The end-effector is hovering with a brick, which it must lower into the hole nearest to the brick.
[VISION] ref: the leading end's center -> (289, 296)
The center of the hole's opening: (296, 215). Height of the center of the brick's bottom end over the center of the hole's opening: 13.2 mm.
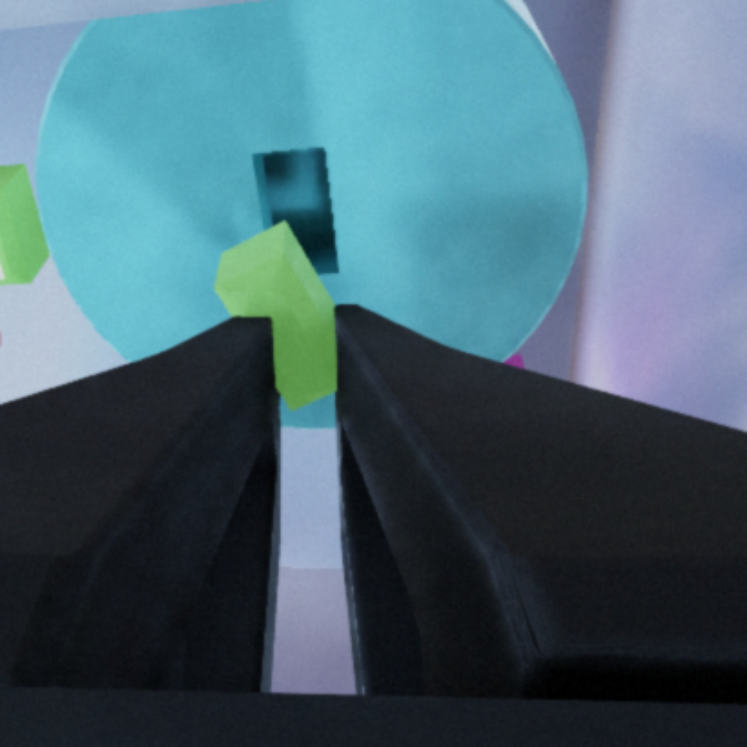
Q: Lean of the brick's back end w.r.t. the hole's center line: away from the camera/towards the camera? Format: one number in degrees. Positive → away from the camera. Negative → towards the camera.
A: -7.0
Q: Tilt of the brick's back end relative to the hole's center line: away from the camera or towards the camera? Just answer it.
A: Towards
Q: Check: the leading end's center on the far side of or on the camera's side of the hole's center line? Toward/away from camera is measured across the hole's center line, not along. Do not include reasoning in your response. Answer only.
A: Far side
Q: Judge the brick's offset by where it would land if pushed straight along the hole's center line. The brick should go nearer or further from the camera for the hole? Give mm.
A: Nearer, 3.6 mm.
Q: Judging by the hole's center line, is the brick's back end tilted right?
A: Yes
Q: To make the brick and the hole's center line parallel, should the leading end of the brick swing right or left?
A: Right
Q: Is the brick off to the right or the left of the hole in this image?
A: The right
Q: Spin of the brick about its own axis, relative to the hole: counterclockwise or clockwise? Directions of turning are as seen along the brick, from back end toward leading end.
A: Counterclockwise
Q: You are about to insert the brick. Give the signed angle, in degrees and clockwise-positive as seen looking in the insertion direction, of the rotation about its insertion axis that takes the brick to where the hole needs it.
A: +21.9°
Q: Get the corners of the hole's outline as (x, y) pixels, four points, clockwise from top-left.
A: (251, 154), (324, 146), (339, 273), (271, 277)
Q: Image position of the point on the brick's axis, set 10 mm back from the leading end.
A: (287, 336)
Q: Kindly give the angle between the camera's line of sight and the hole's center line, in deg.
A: 25.8°
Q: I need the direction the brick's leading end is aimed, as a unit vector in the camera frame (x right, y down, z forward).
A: [0.10, -0.40, 0.91]
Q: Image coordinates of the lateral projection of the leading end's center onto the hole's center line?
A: (286, 267)
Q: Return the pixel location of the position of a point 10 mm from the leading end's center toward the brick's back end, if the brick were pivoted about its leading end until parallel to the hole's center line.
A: (279, 346)
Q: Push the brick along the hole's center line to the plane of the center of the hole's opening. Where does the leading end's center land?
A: (299, 242)
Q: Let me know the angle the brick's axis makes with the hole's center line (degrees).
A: 7.7°
